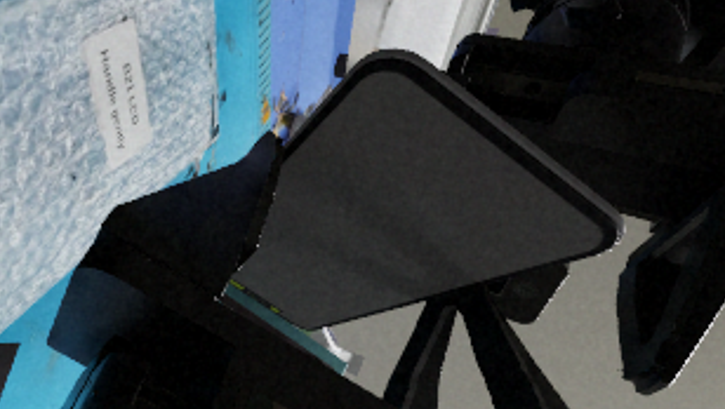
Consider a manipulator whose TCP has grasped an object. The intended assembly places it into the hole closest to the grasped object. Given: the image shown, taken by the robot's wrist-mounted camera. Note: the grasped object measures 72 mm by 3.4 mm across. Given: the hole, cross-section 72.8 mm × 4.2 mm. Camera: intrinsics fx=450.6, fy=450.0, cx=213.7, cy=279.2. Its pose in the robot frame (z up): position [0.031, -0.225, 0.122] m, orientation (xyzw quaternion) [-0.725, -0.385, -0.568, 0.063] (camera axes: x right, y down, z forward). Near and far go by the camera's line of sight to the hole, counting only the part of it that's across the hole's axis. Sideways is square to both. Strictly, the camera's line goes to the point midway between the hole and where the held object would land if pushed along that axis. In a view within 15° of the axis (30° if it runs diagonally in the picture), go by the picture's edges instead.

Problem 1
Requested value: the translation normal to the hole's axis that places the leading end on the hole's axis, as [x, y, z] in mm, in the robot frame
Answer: [8.5, -8.3, 11.8]

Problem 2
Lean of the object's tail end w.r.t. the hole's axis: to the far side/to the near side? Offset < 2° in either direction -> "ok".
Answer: ok

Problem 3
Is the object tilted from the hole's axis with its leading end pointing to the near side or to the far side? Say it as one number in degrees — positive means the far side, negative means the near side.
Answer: -1

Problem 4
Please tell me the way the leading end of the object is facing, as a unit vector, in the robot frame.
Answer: [0.85, 0.16, -0.51]

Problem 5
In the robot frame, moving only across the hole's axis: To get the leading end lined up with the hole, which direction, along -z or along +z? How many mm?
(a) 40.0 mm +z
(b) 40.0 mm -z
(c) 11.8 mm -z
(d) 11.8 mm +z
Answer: d

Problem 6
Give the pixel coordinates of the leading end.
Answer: (249, 293)

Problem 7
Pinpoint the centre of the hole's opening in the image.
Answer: (262, 324)

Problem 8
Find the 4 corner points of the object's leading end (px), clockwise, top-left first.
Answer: (198, 257), (300, 323), (298, 329), (195, 262)

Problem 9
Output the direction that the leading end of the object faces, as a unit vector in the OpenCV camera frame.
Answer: [-0.31, 0.24, 0.92]

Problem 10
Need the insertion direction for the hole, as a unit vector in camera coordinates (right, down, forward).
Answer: [-0.29, 0.24, 0.92]

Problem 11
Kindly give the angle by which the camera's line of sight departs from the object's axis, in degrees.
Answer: 26

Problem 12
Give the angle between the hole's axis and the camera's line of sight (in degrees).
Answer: 25

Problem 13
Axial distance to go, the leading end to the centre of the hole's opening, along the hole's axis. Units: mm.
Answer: Hard to tell from this far: about 0 to 13 mm. A closer look would help.

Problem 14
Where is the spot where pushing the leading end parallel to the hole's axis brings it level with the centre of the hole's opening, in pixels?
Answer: (248, 294)

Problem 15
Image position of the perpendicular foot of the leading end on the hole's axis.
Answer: (263, 324)
